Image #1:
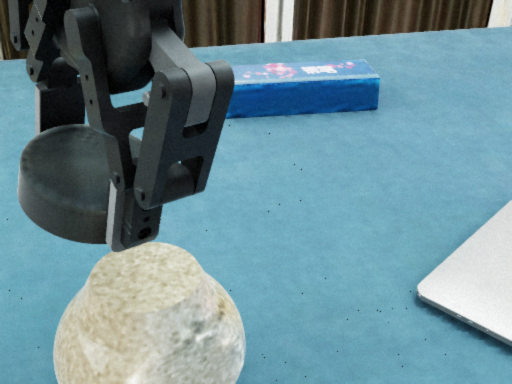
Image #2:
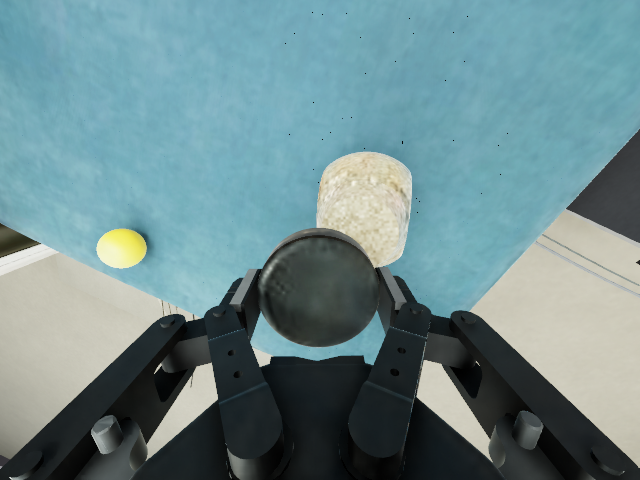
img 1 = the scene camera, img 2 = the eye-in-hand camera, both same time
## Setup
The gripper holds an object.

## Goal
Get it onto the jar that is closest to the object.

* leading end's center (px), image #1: (91, 196)
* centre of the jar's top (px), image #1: (145, 274)
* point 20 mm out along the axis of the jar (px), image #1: (142, 242)
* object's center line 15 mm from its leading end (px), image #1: (95, 170)
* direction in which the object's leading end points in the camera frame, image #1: [-0.26, 0.77, 0.58]
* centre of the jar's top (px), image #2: (358, 234)
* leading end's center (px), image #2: (318, 280)
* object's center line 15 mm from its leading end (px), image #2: (318, 292)
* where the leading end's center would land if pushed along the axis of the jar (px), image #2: (330, 250)
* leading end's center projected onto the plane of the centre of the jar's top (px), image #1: (100, 264)
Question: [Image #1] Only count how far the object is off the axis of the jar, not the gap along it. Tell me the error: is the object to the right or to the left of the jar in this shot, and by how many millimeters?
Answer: To the left, 21.5 millimeters
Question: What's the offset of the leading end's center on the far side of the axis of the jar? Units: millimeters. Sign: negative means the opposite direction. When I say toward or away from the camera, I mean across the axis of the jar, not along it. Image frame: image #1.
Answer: 12.1
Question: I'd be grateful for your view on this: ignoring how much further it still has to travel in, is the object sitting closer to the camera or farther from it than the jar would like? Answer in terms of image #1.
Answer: farther
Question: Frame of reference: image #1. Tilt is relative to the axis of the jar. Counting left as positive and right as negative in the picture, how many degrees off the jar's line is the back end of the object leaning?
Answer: -12.5°
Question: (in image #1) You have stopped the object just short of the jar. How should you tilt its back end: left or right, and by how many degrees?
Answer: Left, 12.5°
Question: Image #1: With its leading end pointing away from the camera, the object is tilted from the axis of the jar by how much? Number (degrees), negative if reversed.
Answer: 7.7
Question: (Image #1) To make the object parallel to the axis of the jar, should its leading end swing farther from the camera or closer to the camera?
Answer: closer
